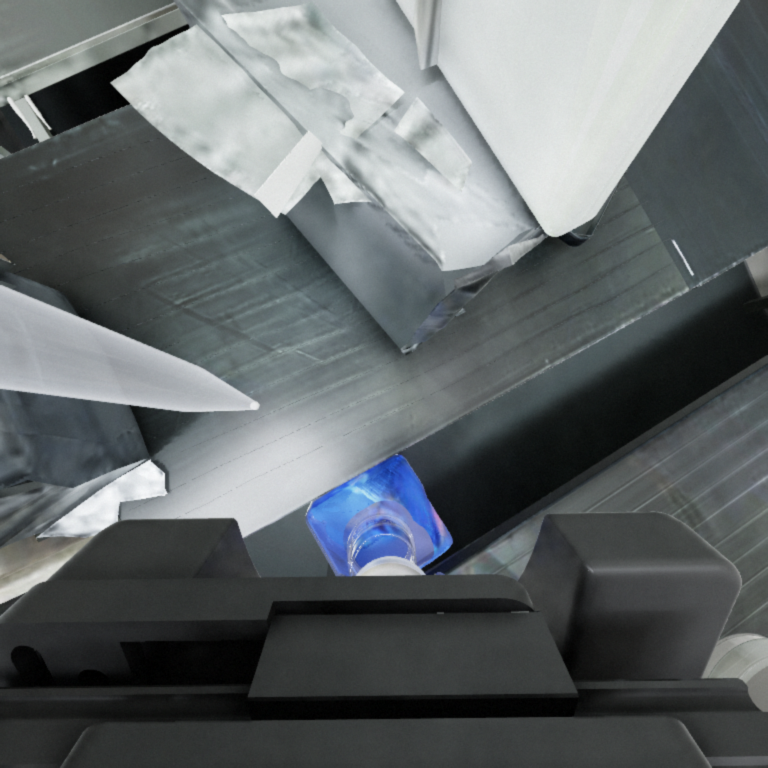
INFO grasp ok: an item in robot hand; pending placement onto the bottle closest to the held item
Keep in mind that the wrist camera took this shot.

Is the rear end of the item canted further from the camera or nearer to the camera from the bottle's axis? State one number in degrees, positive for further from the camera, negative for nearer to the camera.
-19
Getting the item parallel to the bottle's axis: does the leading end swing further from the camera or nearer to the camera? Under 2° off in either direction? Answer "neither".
Nearer
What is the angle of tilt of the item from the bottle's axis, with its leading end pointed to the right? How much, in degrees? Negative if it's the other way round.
2
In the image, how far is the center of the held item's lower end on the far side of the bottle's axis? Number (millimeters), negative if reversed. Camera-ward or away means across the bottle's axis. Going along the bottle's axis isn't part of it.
10.4
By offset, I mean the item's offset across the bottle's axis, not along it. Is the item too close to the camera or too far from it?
Too far
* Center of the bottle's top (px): [383, 567]
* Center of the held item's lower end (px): [391, 607]
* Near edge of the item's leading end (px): [380, 557]
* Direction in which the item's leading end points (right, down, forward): [0.01, 0.40, 0.92]
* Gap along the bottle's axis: 15.3 mm
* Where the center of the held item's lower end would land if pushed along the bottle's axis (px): [387, 589]
